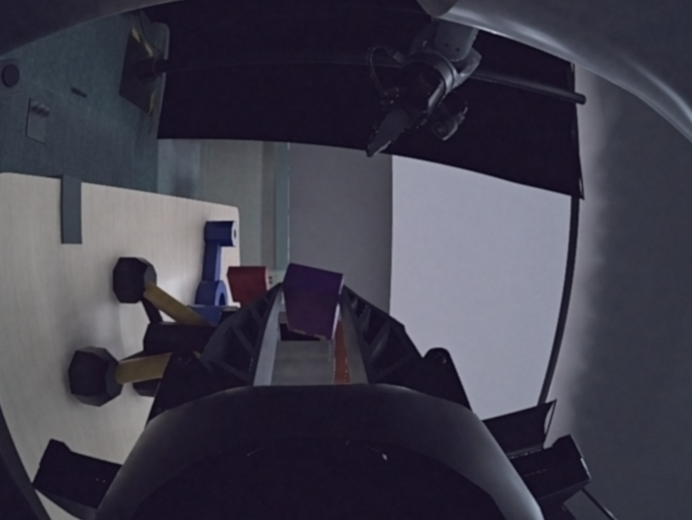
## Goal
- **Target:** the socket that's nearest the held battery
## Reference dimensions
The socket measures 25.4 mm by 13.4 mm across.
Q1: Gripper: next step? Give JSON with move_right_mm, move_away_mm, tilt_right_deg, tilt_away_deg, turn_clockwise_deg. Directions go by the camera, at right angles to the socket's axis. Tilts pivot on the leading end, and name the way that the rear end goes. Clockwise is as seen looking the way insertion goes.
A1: {"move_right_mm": -7.5, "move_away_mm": 11.7, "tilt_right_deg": 1, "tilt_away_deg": 12, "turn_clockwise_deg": -15}
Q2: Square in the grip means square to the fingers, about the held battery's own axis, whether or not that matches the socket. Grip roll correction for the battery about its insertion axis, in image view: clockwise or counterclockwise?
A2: counterclockwise
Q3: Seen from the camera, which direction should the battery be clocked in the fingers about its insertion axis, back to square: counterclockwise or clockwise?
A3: counterclockwise
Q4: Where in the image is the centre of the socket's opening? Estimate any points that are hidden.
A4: x=299, y=332
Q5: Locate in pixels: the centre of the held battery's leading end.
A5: x=312, y=326
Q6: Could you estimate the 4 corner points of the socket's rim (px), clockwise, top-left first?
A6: x=278, y=323, x=319, y=323, x=320, y=341, x=277, y=341
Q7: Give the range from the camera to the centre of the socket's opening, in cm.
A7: 20.7 cm
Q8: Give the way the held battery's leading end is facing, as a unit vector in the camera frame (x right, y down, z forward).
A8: [-0.01, 0.57, 0.82]
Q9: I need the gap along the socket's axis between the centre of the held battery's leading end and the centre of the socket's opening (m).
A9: 0.0221
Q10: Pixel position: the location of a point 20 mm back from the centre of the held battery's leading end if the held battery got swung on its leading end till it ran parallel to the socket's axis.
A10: x=312, y=302
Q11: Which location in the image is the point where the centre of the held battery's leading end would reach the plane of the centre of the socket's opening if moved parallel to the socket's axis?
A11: x=312, y=348
